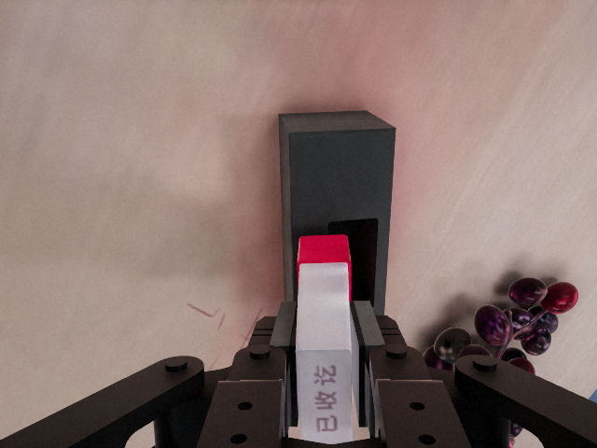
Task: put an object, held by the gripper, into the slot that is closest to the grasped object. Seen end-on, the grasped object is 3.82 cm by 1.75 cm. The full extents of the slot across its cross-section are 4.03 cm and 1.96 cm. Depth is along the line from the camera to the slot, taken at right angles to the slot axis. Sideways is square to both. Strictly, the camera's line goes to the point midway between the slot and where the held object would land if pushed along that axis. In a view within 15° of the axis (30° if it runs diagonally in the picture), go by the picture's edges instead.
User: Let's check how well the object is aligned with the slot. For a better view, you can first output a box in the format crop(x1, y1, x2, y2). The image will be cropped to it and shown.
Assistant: crop(150, 140, 450, 440)
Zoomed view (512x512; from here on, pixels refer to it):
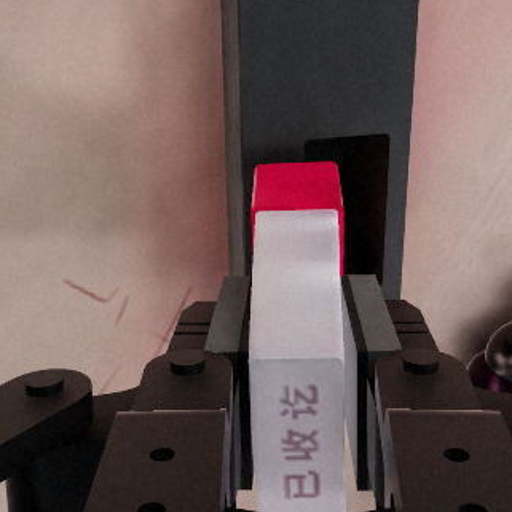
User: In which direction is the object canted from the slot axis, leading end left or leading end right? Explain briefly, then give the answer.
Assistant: Leading end at [297, 241]
50 mm back along its center line: [300, 389]
If it were straight, that would be at [352, 390]
The difference has a component of 47.4 px left
At about 6.13 px/mm, that's 47.4 / 6.13 = 7.7 mm
Its back end leans asin(7.7 / 50) = 9° that way, so its leading end points right
=> Right
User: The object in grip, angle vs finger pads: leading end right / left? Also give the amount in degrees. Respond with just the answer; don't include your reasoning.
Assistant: 0 degrees
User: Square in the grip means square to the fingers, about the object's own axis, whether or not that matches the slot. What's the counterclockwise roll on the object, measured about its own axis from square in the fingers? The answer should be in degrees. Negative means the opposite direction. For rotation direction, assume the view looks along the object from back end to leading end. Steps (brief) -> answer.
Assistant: Across its leading end, its midline runs from [258, 242] to [337, 240]
Square in the fingers, that would run from [258, 241] to [337, 241]
So it's rolled about 1° counterclockwise
=> +1
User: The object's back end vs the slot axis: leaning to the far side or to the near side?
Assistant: Near side
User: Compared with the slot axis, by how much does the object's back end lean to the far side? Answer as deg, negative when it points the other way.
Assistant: -4
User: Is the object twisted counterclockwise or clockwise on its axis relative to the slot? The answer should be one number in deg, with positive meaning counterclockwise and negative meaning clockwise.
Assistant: +1
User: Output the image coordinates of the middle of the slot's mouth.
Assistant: [344, 216]
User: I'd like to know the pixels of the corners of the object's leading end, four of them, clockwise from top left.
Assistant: [254, 162], [337, 160], [338, 314], [261, 315]
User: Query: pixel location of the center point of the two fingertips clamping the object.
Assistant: [300, 339]
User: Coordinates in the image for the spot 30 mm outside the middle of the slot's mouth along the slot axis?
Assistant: [380, 286]
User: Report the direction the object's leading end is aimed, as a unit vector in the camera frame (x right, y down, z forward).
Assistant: [0.04, -0.37, 0.93]
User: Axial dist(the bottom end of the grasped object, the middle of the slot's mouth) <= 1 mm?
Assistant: No
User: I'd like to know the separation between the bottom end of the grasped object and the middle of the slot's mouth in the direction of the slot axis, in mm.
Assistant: 8.8 mm
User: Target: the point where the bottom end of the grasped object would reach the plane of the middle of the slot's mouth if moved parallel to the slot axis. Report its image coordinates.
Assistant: [290, 222]
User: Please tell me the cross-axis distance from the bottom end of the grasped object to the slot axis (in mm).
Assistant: 12.7 mm
